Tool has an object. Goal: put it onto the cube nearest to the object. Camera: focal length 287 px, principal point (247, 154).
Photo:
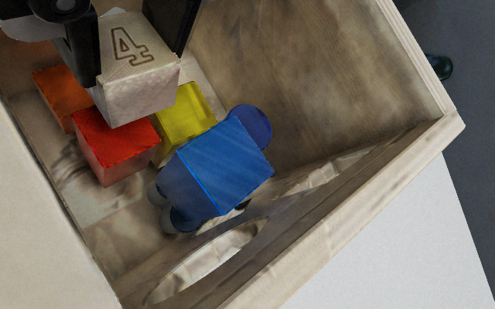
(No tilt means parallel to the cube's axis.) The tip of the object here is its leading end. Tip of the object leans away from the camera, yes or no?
No

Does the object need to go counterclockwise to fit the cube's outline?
Yes

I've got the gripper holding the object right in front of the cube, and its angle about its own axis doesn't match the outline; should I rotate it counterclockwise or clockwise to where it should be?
Rotate it 2° counterclockwise.

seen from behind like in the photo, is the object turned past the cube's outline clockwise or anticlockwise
clockwise

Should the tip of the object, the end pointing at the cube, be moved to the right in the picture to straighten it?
No

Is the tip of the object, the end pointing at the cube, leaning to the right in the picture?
Yes

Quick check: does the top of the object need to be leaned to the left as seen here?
No.

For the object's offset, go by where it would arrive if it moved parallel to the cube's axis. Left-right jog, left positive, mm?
2 mm

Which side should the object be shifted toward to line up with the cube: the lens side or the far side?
the lens side
